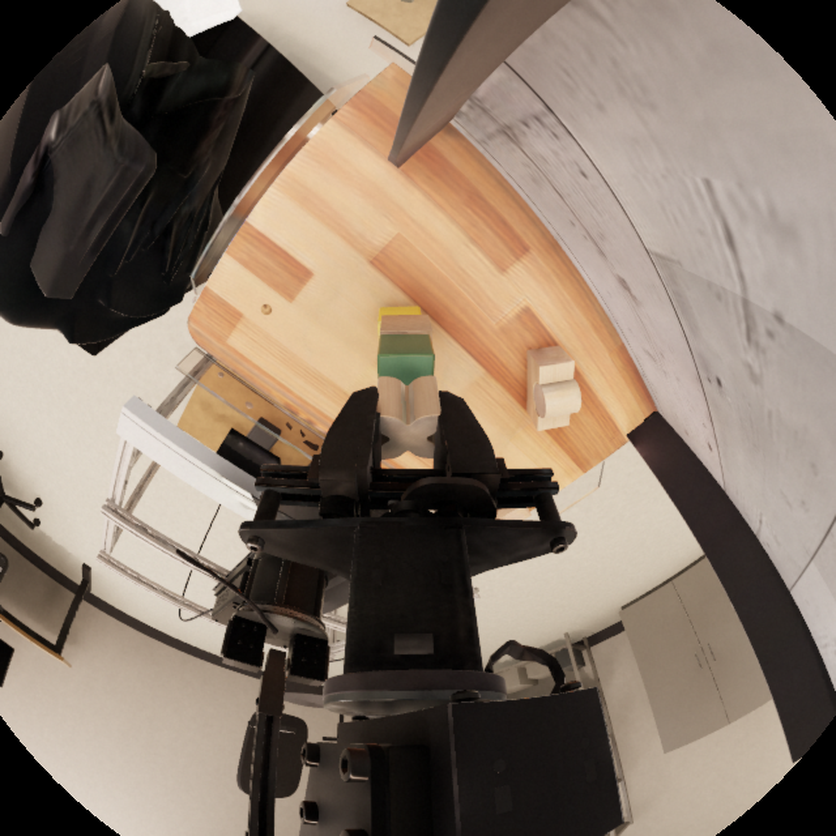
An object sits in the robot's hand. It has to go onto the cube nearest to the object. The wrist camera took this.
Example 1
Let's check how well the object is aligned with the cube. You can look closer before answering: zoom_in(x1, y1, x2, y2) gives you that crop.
zoom_in(320, 320, 480, 480)
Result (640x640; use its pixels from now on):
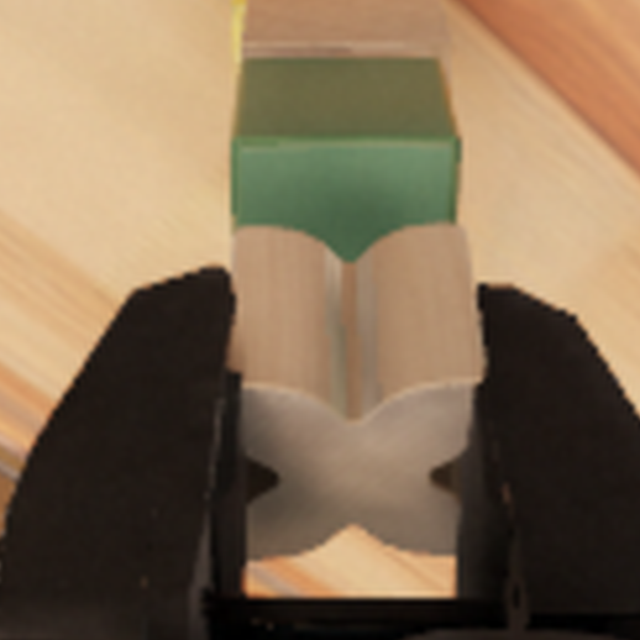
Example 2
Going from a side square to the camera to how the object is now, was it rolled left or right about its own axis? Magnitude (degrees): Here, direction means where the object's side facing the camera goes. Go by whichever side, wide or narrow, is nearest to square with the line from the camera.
Right, 1°
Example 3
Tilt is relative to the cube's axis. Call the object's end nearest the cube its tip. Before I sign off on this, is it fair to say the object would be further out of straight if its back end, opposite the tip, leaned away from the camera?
Yes
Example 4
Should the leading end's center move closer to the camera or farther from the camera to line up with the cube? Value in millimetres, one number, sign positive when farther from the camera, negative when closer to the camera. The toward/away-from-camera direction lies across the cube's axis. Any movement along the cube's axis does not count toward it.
7
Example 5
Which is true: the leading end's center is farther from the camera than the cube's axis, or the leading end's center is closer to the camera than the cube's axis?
Closer
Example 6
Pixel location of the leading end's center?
(348, 313)
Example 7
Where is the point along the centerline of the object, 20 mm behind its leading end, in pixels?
(352, 445)
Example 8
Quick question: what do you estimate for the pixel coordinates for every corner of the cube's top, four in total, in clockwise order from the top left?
(227, 139), (463, 138), (452, 337), (236, 340)
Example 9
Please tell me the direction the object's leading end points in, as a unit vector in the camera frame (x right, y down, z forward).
[-0.04, -0.68, 0.73]
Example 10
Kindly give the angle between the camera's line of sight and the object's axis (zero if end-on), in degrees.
40°
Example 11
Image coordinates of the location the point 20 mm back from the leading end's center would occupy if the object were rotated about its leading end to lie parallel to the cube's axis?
(354, 423)
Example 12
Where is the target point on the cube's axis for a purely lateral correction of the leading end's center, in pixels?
(352, 368)
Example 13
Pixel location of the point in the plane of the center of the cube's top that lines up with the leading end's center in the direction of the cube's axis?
(341, 192)
